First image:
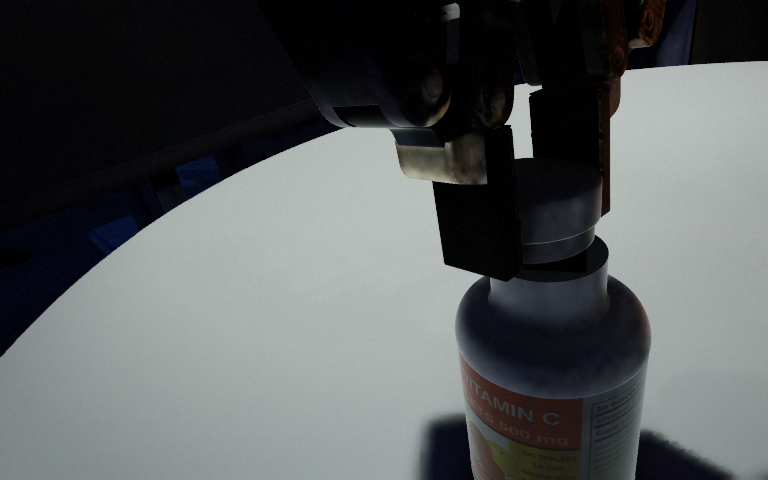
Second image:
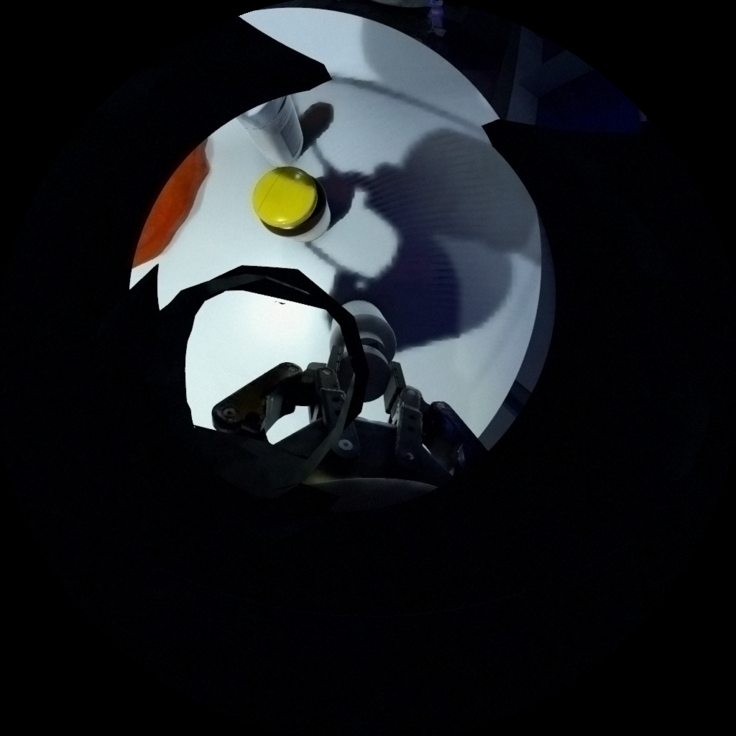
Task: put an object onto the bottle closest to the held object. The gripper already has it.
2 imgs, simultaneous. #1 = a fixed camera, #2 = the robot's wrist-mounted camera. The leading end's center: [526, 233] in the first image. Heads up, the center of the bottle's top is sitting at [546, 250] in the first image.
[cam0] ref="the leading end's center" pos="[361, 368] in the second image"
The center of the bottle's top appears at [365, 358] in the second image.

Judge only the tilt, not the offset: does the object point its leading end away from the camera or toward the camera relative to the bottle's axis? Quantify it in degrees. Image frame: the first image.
3 degrees toward
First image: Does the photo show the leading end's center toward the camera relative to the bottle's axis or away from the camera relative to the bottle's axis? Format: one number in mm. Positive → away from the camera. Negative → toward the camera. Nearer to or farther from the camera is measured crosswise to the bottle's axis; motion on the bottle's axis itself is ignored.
5.0
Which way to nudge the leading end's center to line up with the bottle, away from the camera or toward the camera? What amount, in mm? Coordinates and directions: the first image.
5.0 mm toward
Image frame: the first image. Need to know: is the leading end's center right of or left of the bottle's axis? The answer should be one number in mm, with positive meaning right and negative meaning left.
-5.3
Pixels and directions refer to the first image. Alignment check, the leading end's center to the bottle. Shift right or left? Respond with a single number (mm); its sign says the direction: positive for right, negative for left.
5.3
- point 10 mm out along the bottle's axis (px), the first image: [545, 218]
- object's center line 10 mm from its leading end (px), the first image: [525, 201]
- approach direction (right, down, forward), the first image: [0.16, 0.87, 0.47]
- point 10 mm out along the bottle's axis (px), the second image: [367, 363]
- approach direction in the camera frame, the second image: [-0.10, -0.41, 0.90]
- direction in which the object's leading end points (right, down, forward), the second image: [-0.04, -0.43, 0.90]
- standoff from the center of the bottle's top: 2.6 mm
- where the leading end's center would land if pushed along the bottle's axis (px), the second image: [361, 366]
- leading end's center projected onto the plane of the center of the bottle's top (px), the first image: [526, 241]
